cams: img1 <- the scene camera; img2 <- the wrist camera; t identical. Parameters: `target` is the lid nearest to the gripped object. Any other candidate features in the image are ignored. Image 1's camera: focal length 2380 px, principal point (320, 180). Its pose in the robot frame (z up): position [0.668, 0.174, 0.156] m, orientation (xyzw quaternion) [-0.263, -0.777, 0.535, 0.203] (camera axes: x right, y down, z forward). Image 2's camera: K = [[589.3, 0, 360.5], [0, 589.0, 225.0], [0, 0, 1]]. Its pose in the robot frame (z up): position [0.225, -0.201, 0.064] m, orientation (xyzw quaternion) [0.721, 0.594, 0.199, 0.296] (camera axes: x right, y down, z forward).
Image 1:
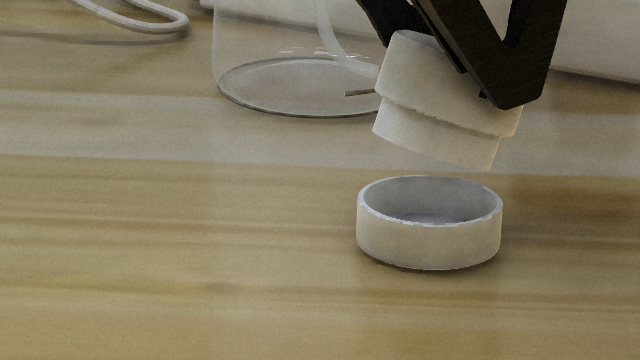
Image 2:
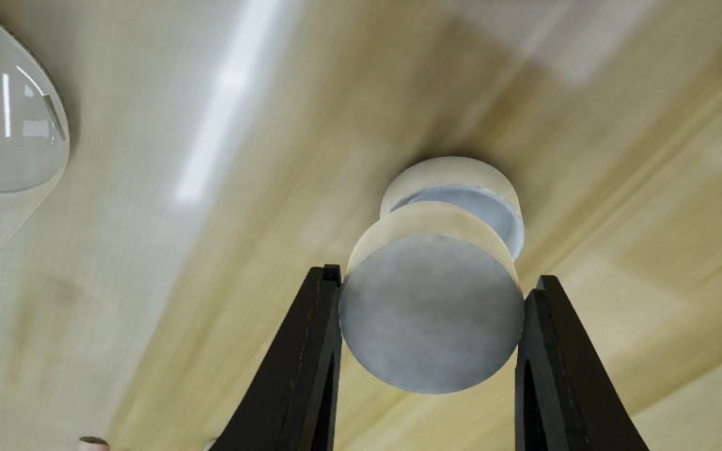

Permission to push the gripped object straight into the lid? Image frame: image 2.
No. Tilt the gripped object's tail end 19.9° away from the camera, pivoting on its leading end. Move the gripped object 4.9 mm right and 3.2 mm away from the camera. Then slide it straight in.
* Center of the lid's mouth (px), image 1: (430, 199)
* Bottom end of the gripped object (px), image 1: (430, 149)
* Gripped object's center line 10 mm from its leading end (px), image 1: (444, 109)
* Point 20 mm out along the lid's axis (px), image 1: (434, 117)
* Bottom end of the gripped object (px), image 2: (429, 263)
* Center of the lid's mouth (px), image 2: (450, 241)
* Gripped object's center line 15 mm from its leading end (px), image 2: (429, 296)
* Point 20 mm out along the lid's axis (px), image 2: (455, 307)
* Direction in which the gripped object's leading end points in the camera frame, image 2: [0.11, -0.37, 0.92]
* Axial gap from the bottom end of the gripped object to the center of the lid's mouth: 10.1 mm
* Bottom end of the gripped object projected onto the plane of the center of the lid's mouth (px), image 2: (428, 232)
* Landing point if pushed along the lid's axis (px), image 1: (428, 190)
